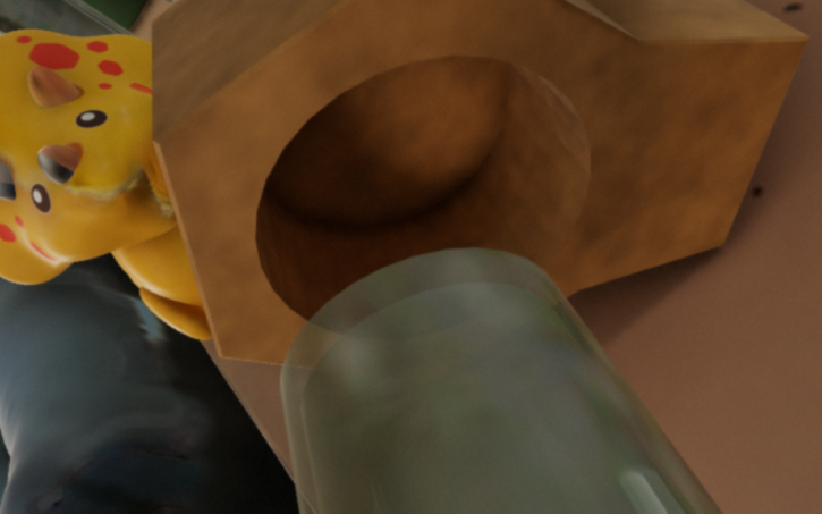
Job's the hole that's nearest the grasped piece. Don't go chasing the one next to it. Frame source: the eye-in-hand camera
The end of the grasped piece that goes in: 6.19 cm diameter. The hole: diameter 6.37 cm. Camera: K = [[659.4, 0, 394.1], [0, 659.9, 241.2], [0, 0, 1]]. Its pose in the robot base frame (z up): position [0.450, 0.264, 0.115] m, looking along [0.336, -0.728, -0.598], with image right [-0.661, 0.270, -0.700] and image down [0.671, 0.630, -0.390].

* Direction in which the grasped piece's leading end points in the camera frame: [-0.28, -0.63, 0.72]
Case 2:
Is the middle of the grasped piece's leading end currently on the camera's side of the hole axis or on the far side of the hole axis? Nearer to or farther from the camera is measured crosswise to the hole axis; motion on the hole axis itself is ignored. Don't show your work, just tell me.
Far side
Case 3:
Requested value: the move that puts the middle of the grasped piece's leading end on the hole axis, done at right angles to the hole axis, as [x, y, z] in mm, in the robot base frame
[-23.1, 0.0, 18.3]
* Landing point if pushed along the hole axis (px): x=414, y=329
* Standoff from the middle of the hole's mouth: 8.9 mm
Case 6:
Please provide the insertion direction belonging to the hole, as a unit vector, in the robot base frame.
[0.00, -1.00, 0.00]
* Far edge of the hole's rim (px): x=470, y=320
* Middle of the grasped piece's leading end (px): x=427, y=361
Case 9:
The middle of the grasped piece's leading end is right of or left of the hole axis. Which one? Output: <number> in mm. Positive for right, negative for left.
-11.8
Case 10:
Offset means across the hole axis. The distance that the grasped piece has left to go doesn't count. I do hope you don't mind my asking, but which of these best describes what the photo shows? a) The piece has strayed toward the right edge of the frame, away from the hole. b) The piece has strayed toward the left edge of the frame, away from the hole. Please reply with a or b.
b
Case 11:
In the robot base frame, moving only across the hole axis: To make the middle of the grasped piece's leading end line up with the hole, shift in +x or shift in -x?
-x
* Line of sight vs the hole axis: 43°
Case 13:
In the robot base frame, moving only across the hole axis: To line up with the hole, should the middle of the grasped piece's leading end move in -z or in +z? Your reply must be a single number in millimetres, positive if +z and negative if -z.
+18.3
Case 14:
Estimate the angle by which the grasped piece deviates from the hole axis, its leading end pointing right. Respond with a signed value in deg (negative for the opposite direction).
-1
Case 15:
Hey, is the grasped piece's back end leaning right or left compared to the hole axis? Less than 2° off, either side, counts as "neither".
neither
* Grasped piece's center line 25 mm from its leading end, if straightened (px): x=471, y=469
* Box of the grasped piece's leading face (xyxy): [279, 248, 562, 449]
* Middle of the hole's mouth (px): x=431, y=219
